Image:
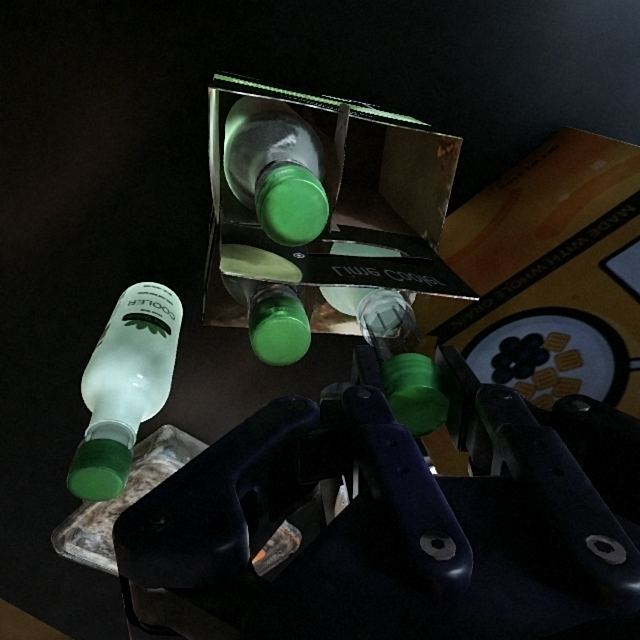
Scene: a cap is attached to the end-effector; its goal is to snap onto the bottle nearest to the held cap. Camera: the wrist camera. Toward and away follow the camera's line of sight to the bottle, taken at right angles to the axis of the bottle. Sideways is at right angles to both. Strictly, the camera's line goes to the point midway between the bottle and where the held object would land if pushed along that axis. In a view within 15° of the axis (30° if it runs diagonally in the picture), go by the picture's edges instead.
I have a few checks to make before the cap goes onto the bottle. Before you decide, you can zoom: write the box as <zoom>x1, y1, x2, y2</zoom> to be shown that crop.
<zoom>280, 250, 480, 450</zoom>
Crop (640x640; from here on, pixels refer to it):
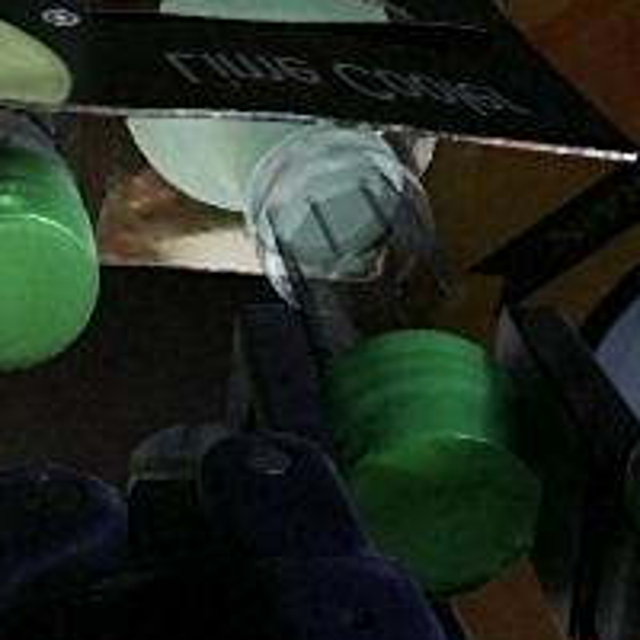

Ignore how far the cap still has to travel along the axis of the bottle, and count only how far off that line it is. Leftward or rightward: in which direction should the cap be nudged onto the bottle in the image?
Rightward

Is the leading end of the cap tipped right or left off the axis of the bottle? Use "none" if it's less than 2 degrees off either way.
Right

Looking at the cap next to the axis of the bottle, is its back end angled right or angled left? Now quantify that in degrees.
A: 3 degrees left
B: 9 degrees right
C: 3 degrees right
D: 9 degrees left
D

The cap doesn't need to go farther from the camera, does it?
Yes, it does.

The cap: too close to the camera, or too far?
Too close

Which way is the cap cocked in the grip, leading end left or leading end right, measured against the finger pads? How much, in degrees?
1 degree left
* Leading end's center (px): [402, 414]
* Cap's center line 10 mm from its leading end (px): [417, 475]
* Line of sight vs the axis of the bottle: 39 degrees
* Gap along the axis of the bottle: 31 mm
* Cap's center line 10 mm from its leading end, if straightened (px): [431, 471]
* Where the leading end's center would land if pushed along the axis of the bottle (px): [329, 270]
